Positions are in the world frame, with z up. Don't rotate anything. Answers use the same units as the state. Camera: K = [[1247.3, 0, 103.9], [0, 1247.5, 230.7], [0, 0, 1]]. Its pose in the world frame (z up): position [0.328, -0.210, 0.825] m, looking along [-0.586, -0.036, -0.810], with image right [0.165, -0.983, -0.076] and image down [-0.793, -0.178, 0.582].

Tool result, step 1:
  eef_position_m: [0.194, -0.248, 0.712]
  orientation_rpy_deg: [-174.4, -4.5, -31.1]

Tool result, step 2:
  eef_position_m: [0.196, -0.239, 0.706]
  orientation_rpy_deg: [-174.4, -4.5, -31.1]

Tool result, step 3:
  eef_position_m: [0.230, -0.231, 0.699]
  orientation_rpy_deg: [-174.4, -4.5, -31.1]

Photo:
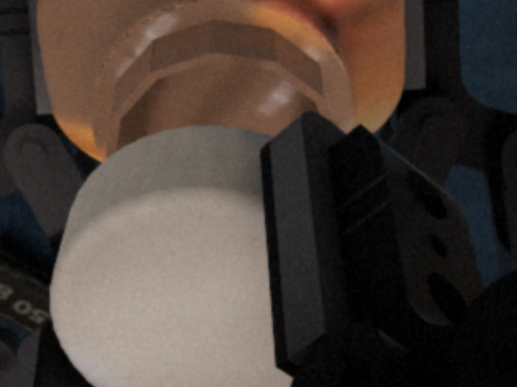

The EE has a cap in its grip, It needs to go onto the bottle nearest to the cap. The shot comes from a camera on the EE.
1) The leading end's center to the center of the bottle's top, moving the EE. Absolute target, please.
[0.230, -0.232, 0.675]
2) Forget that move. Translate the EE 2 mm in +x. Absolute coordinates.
[0.232, -0.231, 0.699]
